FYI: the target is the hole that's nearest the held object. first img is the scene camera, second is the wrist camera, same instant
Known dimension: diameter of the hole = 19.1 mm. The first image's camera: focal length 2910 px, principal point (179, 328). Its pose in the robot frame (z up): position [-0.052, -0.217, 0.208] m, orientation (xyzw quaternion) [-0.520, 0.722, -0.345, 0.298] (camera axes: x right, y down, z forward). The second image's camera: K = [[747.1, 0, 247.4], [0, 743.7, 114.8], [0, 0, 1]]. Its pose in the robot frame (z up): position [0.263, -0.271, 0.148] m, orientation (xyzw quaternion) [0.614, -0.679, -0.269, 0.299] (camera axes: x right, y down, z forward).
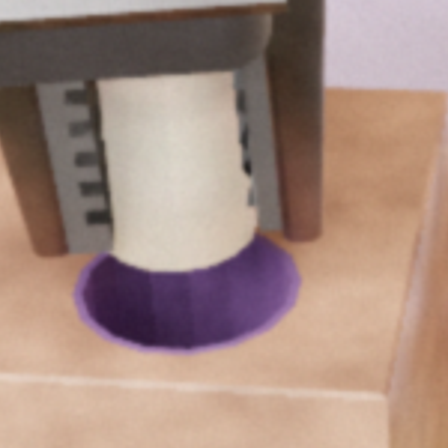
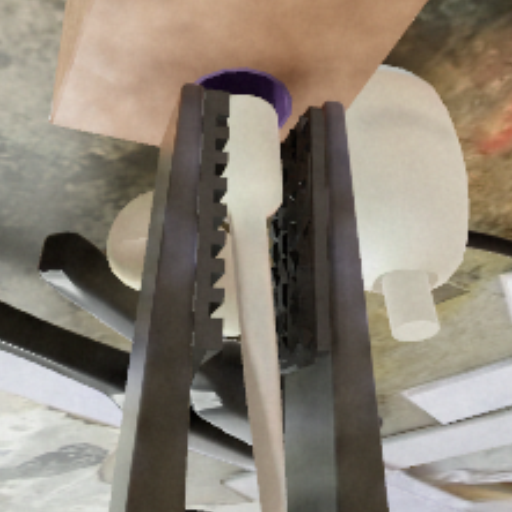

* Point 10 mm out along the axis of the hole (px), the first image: (179, 196)
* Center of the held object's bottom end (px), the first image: (178, 228)
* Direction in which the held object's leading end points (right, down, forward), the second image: [-0.08, -0.72, 0.68]
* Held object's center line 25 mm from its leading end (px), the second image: (248, 240)
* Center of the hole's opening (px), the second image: (235, 108)
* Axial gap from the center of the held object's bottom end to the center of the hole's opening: 5.2 mm
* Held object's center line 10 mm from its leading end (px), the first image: (170, 136)
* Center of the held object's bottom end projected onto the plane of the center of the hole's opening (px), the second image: (235, 101)
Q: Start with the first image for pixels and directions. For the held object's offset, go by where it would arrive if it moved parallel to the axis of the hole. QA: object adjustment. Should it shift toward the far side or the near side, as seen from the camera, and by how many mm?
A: Near side, 1.9 mm
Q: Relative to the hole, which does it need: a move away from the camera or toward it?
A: toward
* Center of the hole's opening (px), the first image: (186, 287)
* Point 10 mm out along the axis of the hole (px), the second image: (239, 150)
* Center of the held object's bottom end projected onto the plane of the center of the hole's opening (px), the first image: (182, 275)
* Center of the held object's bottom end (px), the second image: (237, 122)
